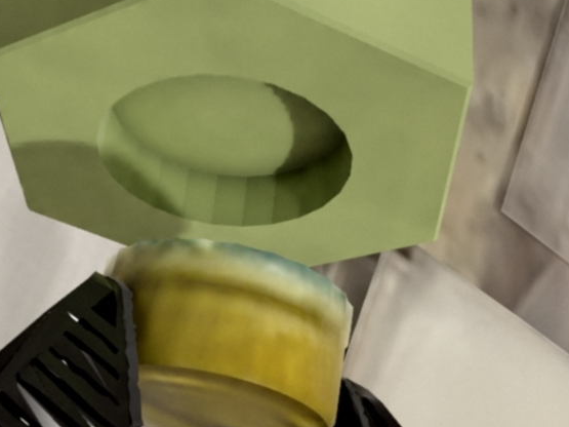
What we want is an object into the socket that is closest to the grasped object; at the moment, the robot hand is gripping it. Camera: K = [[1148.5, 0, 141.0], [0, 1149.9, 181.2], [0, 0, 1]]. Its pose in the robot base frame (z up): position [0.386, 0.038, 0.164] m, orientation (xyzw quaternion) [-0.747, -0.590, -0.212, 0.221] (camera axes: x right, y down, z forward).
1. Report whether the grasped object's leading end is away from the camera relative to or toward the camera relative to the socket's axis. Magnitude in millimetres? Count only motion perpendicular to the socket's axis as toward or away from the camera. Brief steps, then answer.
Leading end at (226, 295), socket at (222, 156)
Gap along the axis ≈ 21.6 mm
Pushed straight in, it lands at (244, 141)
Its miss has a component of 18.4 px toward the camera
Scale that way ≈ 4.74 px/mm
Offset = 18.4 / 4.74 = 3.9 mm
So: 3.9 mm toward
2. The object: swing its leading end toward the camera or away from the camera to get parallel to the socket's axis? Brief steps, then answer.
Leading end at (226, 295)
10 mm back along its center line: (210, 379)
If it were straight, that would be at (216, 376)
The difference has a component of 4.6 px away from the camera
At about 3.93 px/mm, that's 4.6 / 3.93 = 1.2 mm
Its back end leans asin(1.2 / 10) = 7° that way, so its leading end points toward the camera
So: Away
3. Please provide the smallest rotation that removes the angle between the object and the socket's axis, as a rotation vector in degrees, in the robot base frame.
[-4, -6, -2]
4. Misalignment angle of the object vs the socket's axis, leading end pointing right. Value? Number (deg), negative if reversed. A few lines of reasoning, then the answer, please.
Leading end at (226, 295)
10 mm back along its center line: (210, 379)
If it were straight, that would be at (216, 376)
The difference has a component of 5.5 px left
At about 9.3 px/mm, that's 5.5 / 9.3 = 0.6 mm
Its back end leans asin(0.6 / 10) = 3° that way, so its leading end points right
So: 3
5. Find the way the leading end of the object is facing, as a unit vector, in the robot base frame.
[-0.78, 0.60, -0.18]
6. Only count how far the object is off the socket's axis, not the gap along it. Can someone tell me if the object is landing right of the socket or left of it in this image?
It's landing right of it.
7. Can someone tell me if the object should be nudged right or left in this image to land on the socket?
It should be nudged left.
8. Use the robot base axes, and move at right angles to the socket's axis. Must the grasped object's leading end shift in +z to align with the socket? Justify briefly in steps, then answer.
Move right ≈ -2.4 mm, along [0.33, 0.71, 0.62]
Move away from the camera ≈ 3.9 mm, along [0.59, 0.36, -0.72]
z: -2.4 × 0.62 + 3.9 × -0.72 = -4.3 mm
So: No
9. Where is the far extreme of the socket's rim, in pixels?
(215, 224)
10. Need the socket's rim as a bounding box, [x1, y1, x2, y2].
[96, 73, 352, 226]
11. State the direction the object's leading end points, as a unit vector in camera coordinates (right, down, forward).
[0.20, -0.87, 0.45]
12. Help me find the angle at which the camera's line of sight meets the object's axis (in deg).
68
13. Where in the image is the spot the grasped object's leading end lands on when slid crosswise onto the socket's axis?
(202, 308)
